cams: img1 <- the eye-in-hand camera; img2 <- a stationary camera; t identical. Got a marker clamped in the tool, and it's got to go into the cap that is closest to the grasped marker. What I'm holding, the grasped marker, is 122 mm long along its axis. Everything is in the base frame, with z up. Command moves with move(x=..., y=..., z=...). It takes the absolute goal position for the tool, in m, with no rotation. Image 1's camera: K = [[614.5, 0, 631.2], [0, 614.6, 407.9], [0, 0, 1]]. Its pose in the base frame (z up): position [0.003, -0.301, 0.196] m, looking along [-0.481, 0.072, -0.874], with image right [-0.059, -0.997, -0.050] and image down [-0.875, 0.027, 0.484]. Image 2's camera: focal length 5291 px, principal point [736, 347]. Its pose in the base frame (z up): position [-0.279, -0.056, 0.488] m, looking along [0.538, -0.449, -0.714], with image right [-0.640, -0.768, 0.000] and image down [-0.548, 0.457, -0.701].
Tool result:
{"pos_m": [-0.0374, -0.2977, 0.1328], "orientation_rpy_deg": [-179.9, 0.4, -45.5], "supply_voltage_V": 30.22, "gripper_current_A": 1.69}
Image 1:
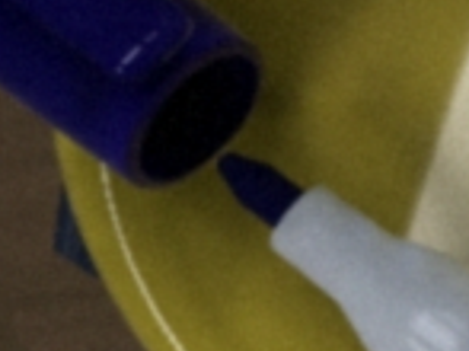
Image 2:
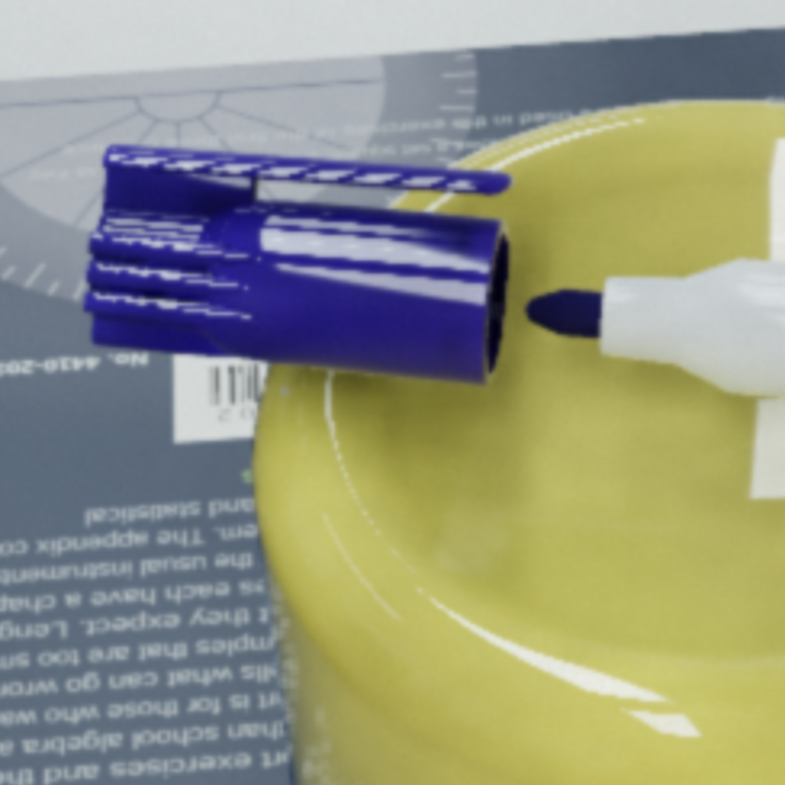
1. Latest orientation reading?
[-179.9, 0.4, -45.5]
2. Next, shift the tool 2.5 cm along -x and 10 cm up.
move(x=-0.0624, y=-0.2977, z=0.2328)
